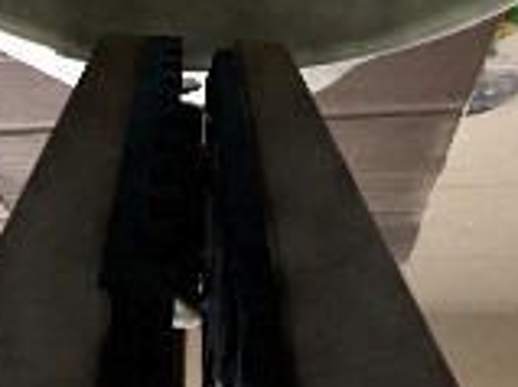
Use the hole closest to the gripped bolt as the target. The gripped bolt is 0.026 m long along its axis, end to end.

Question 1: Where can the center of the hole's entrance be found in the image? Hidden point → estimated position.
(184, 85)
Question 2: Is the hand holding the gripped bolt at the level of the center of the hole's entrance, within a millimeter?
No
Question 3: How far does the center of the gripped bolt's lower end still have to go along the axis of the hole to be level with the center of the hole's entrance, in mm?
4.7 mm
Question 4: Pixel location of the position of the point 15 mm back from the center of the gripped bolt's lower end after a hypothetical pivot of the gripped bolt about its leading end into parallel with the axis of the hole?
(184, 219)
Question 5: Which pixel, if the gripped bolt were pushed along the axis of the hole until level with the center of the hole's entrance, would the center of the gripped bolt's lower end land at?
(188, 74)
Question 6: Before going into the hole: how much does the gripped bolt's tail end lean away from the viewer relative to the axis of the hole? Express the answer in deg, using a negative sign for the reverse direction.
2
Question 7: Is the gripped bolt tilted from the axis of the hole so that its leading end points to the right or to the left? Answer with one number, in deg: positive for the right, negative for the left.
1
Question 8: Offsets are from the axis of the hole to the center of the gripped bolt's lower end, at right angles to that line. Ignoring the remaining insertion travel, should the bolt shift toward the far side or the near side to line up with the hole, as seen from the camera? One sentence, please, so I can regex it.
It should shift toward the far side.
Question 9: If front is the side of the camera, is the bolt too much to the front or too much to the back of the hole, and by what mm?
Too much to the front, 2.9 mm.
